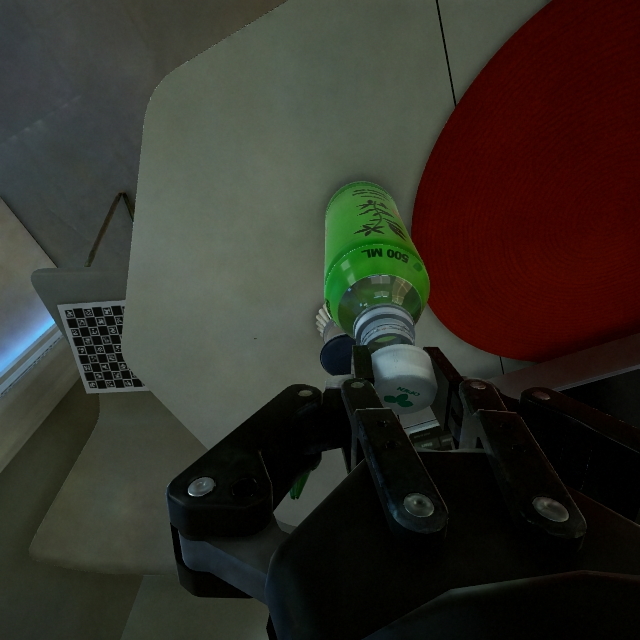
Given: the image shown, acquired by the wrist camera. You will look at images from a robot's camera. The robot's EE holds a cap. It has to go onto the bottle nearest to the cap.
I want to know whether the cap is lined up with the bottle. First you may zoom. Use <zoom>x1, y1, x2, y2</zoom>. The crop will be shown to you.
<zoom>340, 280, 470, 410</zoom>
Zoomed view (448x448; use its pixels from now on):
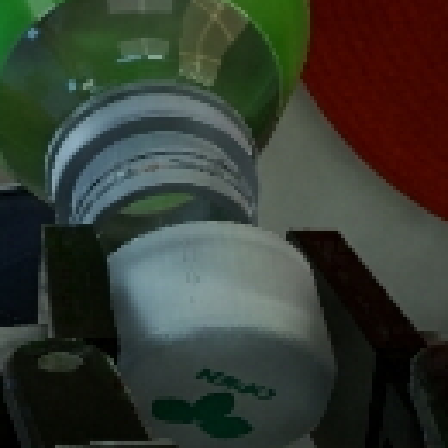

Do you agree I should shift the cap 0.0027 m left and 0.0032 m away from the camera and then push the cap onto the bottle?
Not yet. Swing the cap's back end 2° right and 8° toward the camera, pivoting on its leading end. Then make that move, and slide it straight on.

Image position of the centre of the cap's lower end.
[197, 293]

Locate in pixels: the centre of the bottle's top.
[168, 253]

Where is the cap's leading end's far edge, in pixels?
[211, 360]

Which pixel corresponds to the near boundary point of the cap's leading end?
[181, 218]

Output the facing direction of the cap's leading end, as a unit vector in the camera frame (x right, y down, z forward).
[0.02, -0.68, 0.73]

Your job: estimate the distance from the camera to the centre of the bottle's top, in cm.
17.8 cm

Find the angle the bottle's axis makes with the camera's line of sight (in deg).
41

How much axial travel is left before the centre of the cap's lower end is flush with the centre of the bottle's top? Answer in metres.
0.0125 m

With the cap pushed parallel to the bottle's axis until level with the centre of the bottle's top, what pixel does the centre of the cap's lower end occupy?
[183, 233]

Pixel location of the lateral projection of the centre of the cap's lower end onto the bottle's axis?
[180, 314]
